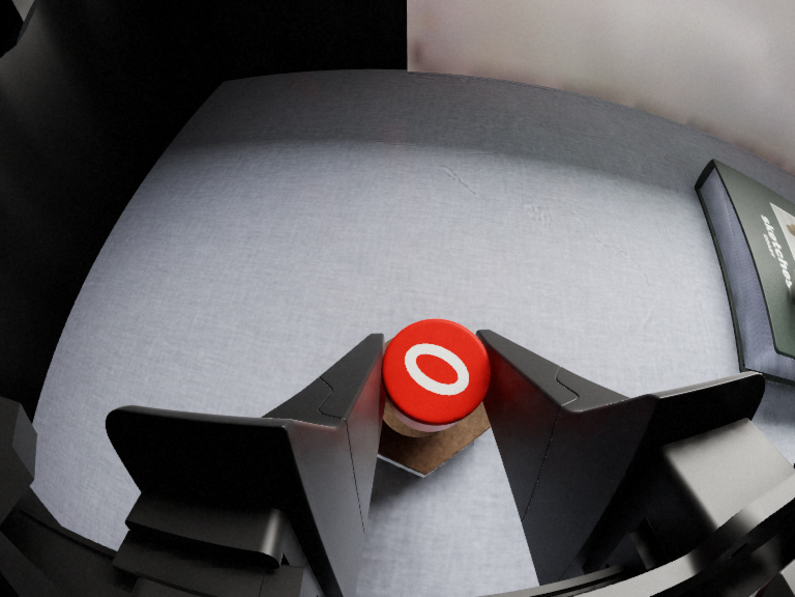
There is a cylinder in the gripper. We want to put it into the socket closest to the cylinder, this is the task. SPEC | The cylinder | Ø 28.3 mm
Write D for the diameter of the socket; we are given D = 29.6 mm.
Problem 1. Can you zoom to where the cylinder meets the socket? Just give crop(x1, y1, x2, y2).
crop(360, 300, 570, 510)
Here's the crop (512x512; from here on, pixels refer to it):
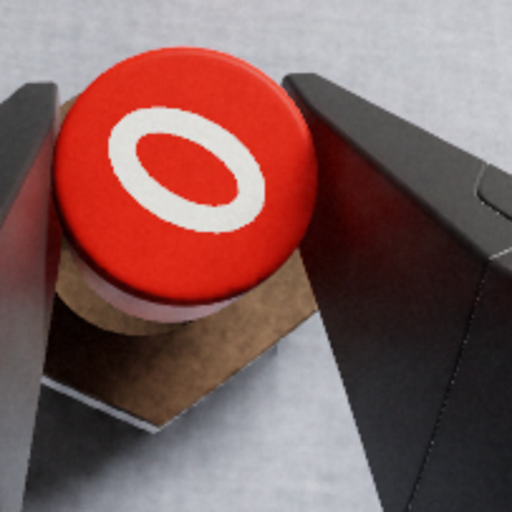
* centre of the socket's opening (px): (140, 236)
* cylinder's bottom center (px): (169, 218)
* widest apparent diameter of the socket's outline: 201 px
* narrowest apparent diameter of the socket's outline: 191 px
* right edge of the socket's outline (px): (240, 233)
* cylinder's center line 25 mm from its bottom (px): (183, 178)
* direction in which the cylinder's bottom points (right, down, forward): [0.03, 0.41, 0.91]
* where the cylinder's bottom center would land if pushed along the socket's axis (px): (165, 239)
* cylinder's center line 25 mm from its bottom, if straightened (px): (182, 155)
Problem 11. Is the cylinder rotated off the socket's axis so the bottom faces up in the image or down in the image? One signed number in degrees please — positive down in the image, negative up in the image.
-6
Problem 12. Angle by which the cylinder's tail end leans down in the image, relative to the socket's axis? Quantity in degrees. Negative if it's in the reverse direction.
6
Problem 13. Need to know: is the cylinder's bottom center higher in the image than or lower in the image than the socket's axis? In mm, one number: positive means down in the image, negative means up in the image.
1
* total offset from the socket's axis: 4 mm
